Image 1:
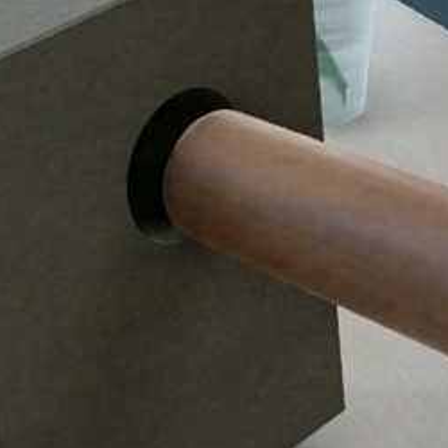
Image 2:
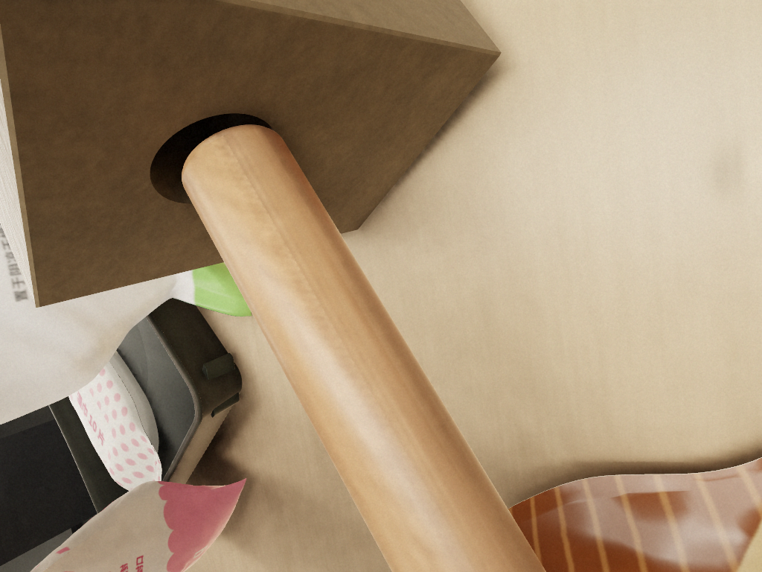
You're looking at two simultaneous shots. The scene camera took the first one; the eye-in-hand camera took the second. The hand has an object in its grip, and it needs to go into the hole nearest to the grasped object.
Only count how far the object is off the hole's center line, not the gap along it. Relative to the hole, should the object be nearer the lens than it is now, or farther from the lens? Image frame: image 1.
Nearer

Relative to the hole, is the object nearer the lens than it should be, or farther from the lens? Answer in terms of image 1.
Farther

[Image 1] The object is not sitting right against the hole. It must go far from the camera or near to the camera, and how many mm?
Near to the camera, by 3.5 mm.
